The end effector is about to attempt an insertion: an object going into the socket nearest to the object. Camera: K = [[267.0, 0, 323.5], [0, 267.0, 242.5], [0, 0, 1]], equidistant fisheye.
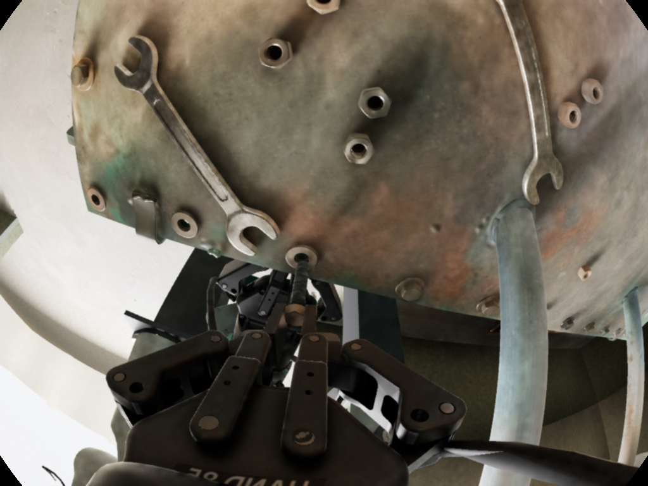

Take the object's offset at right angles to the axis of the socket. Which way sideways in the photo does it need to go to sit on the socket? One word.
left
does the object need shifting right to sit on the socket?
no
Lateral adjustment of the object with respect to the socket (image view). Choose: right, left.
Left
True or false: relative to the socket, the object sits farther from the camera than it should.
True
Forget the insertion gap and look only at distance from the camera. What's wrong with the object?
Too far from the camera.
